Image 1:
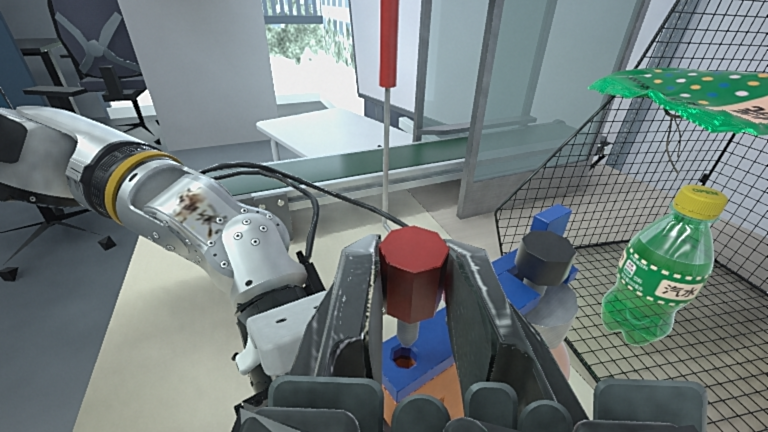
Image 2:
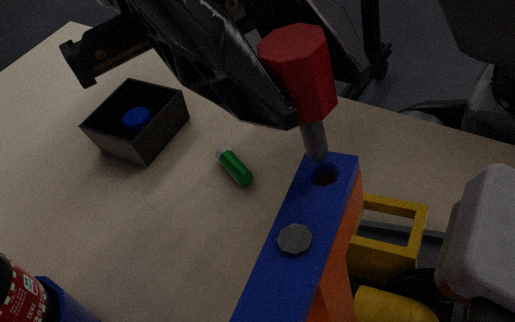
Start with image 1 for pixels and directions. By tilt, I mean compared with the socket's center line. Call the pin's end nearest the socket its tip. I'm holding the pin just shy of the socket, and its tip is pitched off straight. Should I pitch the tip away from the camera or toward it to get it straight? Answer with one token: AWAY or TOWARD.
TOWARD
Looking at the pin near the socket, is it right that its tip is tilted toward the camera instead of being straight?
No
